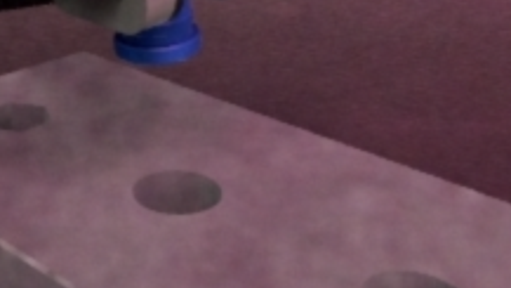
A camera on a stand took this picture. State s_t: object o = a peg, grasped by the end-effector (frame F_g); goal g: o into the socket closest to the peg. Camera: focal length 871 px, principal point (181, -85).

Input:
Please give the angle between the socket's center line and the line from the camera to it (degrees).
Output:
62.5°

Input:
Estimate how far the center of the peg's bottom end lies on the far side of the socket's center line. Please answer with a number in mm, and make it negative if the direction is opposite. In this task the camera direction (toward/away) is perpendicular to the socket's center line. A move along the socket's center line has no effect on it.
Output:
-5.6

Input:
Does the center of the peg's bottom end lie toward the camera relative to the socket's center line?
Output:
yes

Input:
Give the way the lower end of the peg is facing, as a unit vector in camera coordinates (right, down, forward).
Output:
[0.06, 0.97, 0.24]

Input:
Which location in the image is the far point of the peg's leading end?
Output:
(159, 32)

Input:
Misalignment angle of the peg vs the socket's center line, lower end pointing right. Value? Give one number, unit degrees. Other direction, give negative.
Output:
5.4

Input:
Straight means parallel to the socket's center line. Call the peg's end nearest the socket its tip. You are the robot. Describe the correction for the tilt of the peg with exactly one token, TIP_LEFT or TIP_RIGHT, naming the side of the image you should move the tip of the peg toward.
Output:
TIP_LEFT

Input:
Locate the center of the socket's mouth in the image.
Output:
(177, 191)

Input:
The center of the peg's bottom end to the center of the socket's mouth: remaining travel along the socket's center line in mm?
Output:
25.6 mm

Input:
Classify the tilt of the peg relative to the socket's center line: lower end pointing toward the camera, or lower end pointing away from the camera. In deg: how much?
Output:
away, 3.8°

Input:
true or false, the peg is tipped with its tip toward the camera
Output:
false

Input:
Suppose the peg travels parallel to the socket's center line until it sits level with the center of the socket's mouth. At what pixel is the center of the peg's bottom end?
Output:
(153, 208)

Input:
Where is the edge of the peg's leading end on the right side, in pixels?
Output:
(201, 45)
